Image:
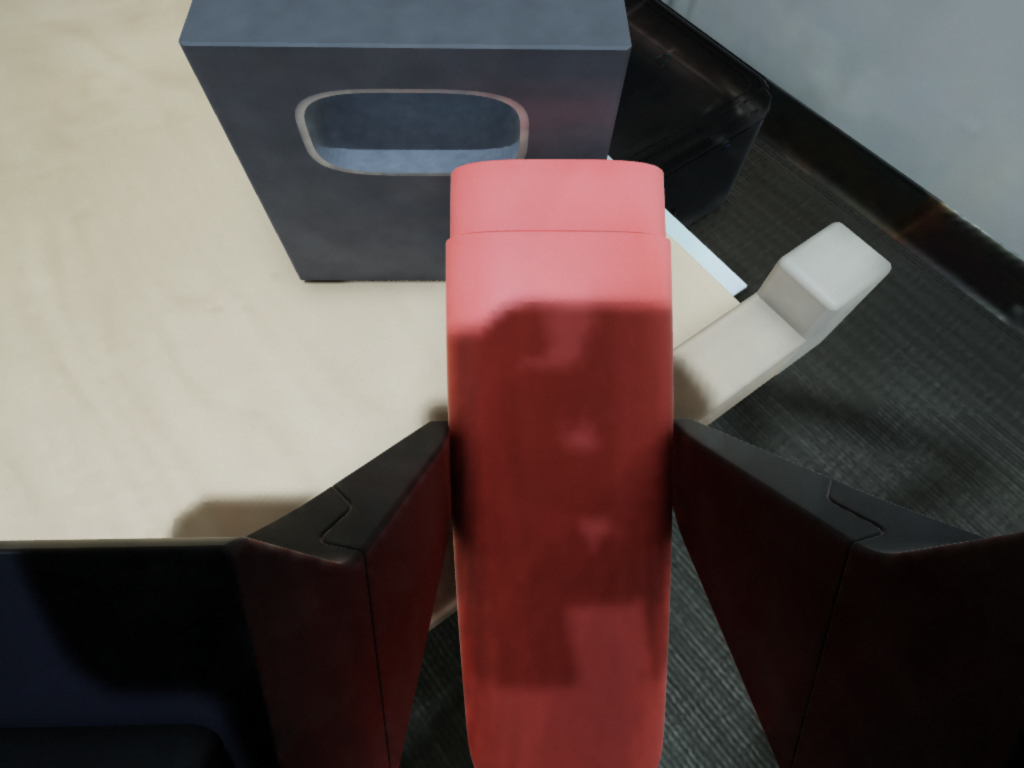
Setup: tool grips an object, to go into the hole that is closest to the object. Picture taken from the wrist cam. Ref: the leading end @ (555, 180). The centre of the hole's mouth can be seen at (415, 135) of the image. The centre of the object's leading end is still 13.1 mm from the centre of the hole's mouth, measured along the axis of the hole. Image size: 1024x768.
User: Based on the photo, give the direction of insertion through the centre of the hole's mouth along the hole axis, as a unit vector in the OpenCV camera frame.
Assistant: [-0.02, -0.90, 0.43]
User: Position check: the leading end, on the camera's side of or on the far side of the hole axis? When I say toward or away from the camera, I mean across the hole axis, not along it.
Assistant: Camera's side
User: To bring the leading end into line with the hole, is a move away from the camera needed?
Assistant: Yes
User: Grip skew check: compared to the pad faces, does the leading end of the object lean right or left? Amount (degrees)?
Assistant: 0°
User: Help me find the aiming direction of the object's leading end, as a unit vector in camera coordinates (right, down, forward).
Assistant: [0.00, -1.00, 0.09]
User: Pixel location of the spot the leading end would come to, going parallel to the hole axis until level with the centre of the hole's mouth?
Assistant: (552, 132)
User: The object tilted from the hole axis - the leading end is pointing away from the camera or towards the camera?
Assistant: Towards
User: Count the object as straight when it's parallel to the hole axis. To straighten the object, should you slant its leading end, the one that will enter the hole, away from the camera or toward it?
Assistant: away
